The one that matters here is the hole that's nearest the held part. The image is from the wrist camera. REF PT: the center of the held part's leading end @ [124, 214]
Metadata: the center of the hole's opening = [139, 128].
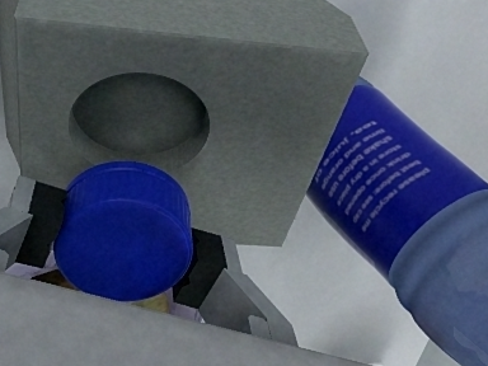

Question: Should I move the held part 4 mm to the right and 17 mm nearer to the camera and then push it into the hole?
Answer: Not yet. Tilt the held part's rear end 12° further from the camera, pivoting on its leading end. Then make that move, and guide it straight in.
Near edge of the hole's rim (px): [140, 72]
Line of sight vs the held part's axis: 39°
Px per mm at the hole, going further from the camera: 2.3
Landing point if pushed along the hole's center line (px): [126, 165]
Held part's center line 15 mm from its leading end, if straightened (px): [123, 255]
